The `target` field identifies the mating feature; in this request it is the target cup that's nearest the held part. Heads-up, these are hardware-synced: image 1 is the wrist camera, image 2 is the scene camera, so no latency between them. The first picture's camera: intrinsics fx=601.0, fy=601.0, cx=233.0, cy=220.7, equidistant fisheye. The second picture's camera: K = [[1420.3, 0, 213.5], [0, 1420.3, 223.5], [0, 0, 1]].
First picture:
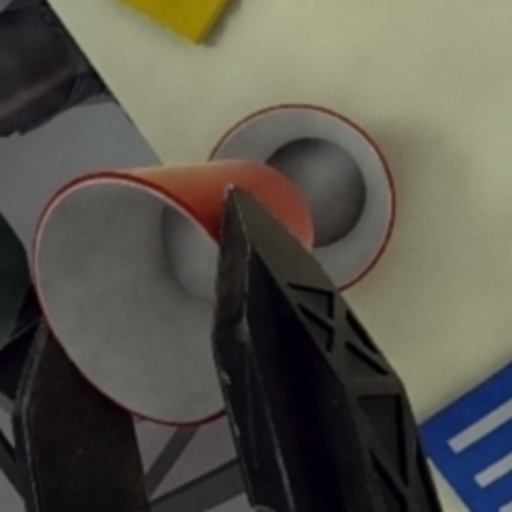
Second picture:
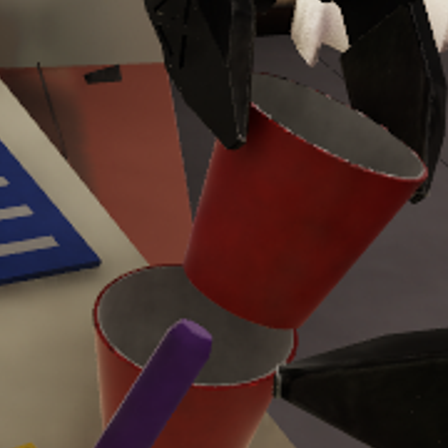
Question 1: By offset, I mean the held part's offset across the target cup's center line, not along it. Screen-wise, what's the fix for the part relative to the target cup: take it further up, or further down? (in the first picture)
Take it further up on the screen.
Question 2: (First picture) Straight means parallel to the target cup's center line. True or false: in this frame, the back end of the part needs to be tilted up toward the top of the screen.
True
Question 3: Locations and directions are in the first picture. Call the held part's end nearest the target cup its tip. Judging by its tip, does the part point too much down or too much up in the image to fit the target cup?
up
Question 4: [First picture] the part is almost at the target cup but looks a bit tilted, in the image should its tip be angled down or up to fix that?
its tip should be angled down.
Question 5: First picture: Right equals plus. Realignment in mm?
10 mm
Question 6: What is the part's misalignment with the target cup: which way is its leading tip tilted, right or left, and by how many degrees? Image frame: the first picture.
Right, 14 degrees
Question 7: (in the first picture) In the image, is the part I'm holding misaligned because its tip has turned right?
Yes
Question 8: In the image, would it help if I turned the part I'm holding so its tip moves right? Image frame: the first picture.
No
